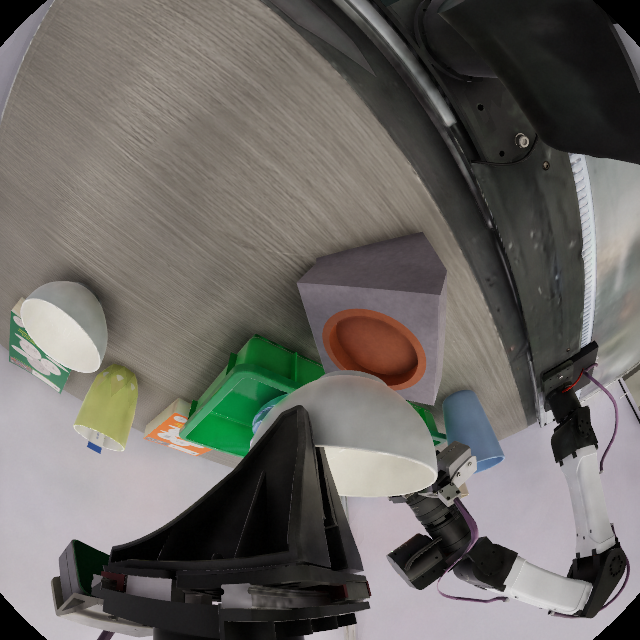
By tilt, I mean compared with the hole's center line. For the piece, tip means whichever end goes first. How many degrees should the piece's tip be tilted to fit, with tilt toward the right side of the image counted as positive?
18°
